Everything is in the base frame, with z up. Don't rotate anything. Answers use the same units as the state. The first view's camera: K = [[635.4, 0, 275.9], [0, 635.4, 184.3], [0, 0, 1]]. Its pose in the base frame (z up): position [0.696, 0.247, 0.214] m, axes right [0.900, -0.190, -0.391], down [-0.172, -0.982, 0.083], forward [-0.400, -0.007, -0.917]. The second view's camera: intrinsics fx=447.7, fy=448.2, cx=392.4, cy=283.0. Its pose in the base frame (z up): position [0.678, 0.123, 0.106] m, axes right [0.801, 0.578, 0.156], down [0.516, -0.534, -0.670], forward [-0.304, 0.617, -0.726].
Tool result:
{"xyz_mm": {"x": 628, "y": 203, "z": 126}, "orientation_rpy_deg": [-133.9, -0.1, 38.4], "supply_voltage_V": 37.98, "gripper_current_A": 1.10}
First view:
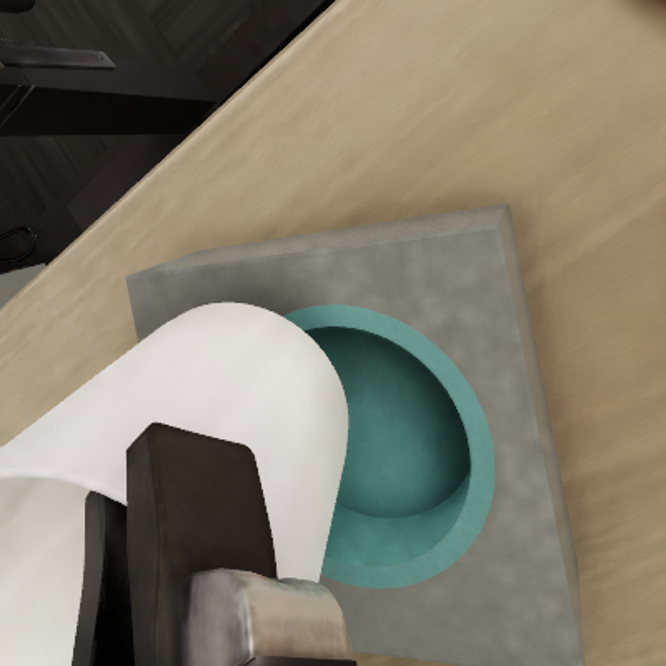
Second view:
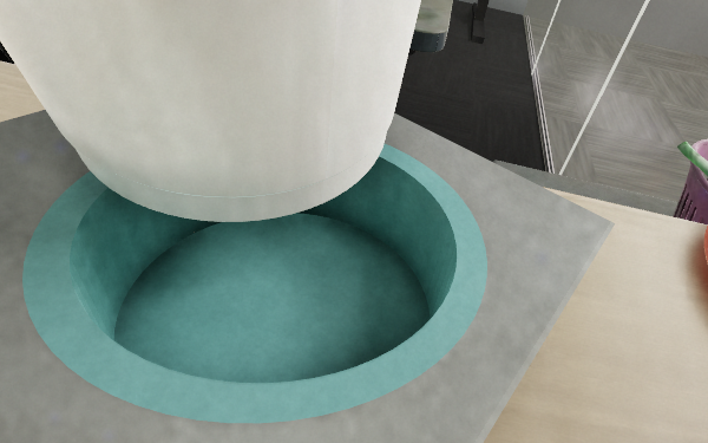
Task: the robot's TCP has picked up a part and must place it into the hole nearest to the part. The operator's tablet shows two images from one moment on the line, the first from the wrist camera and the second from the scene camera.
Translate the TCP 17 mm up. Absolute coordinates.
{"x": 628, "y": 203, "z": 143}
